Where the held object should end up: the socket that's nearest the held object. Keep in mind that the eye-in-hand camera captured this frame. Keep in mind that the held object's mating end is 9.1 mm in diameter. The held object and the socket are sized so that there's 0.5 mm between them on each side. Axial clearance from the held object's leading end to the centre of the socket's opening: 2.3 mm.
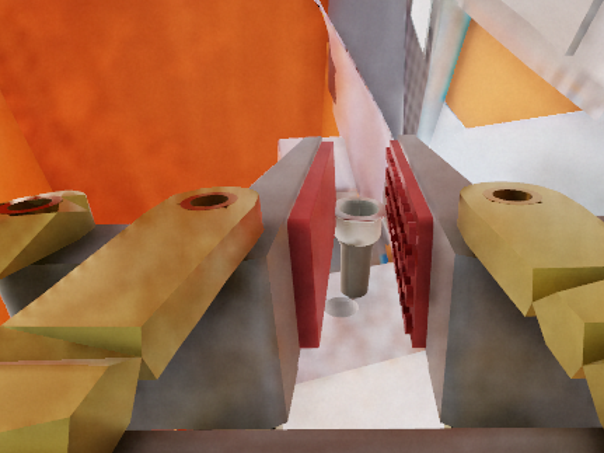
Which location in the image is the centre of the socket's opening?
(341, 306)
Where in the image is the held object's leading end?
(354, 291)
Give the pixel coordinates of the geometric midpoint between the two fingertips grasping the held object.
(360, 183)
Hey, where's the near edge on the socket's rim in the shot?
(340, 317)
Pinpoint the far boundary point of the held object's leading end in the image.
(354, 283)
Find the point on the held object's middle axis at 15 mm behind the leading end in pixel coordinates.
(356, 247)
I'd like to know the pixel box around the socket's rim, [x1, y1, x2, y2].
[323, 296, 358, 317]
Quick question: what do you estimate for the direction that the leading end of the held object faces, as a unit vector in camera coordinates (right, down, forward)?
[-0.05, 0.87, 0.49]
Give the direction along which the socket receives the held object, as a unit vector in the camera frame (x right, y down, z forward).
[-0.03, 0.90, 0.44]
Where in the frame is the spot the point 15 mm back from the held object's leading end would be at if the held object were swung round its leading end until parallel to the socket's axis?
(355, 246)
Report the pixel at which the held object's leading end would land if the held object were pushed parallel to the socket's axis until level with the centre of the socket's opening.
(353, 297)
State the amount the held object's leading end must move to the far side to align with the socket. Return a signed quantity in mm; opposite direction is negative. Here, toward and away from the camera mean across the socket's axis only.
-5.0
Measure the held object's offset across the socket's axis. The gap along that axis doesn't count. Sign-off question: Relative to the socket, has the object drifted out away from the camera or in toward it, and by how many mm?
Out away from the camera, 5.0 mm
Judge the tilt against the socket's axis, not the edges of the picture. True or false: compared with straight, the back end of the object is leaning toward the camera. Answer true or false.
true
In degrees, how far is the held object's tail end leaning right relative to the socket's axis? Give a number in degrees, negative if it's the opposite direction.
1
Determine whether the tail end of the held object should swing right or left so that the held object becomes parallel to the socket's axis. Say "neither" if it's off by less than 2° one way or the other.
neither
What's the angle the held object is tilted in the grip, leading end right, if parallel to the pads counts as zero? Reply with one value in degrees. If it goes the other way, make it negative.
-4
